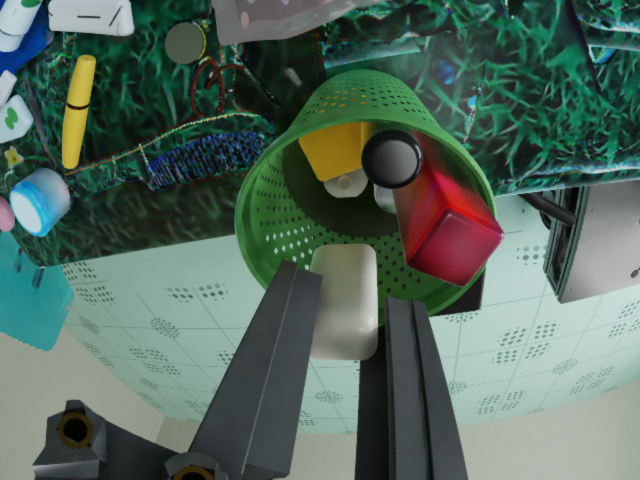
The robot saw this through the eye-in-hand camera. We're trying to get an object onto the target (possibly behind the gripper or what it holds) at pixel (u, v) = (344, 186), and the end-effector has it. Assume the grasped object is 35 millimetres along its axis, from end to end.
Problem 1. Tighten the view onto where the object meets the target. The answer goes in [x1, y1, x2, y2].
[250, 140, 470, 360]
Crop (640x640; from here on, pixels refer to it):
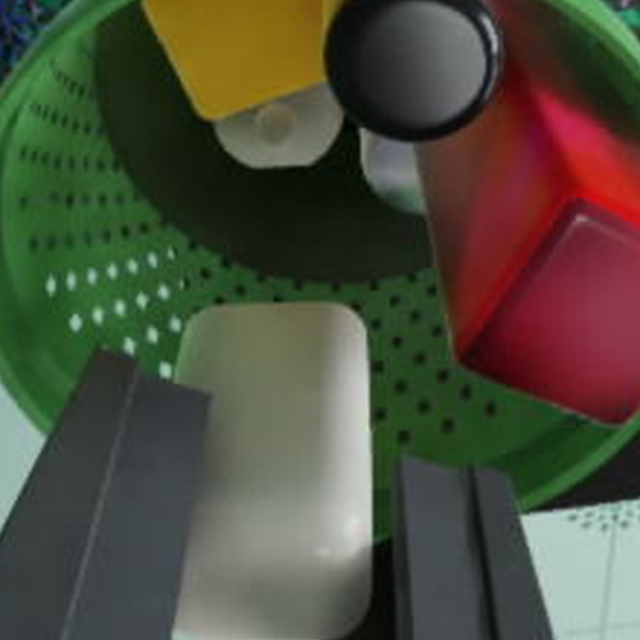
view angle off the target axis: 29°
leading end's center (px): x=277, y=371
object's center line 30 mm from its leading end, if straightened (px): x=260, y=576
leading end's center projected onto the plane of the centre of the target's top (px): x=292, y=167
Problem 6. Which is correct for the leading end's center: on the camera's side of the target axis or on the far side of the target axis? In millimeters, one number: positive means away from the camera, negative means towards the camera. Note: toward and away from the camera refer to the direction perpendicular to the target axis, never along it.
5.5
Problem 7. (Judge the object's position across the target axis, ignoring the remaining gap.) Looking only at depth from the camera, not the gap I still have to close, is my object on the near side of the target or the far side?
It's on the far side.
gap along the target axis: 48.4 mm
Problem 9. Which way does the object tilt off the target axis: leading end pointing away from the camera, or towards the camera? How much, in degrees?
away, 4°
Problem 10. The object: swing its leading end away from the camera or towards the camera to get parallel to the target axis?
towards
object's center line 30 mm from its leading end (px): x=261, y=561
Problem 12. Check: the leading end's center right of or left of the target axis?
right
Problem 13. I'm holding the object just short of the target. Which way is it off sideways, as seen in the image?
Right.
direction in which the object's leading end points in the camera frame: [0.11, -0.55, 0.83]
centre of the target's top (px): x=274, y=136
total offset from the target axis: 6.4 mm
